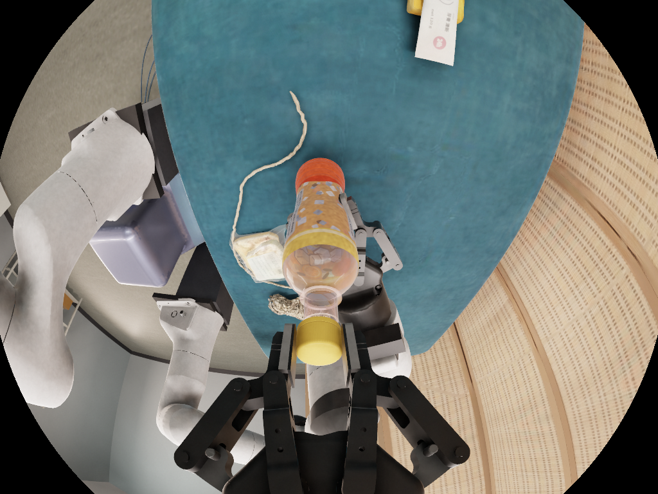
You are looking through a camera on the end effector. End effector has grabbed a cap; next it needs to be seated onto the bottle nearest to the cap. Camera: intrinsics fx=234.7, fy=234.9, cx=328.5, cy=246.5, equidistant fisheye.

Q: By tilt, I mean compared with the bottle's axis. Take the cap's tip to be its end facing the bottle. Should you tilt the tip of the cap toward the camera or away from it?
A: toward
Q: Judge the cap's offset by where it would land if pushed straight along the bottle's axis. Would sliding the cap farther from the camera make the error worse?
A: No
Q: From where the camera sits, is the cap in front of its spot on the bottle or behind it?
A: in front
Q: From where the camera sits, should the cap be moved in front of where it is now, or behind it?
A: behind
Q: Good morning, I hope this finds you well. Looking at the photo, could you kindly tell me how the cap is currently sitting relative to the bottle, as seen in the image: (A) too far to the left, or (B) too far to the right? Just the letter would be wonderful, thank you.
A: A
